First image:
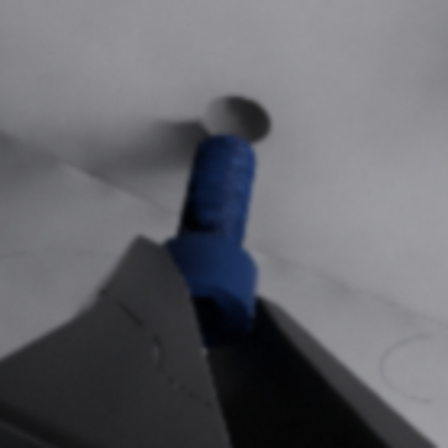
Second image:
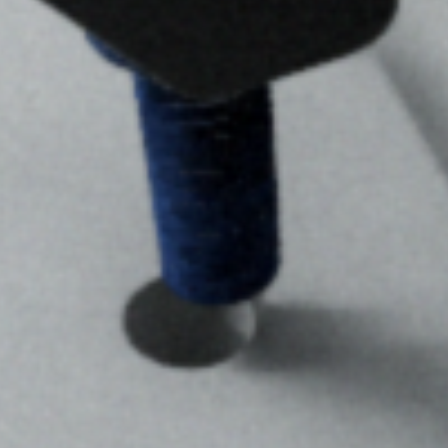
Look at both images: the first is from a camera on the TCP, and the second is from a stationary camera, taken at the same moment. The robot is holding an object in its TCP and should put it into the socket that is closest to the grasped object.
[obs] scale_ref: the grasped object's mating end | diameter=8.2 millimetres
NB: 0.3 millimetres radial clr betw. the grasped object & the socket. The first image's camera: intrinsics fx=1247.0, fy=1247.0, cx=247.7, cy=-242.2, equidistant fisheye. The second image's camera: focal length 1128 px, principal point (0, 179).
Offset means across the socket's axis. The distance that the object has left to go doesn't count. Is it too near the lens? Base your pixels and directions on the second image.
No
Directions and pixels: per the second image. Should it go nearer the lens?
Yes
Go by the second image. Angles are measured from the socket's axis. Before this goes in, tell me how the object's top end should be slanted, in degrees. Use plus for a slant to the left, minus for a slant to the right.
-4°
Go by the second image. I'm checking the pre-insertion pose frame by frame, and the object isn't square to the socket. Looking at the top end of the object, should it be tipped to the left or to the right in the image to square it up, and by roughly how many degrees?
To the right, about 4°
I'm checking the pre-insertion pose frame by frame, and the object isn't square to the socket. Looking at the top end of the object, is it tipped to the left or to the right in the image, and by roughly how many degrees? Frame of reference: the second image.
To the left, about 4°
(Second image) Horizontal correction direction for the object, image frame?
left
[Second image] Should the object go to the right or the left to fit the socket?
It should go to the left.
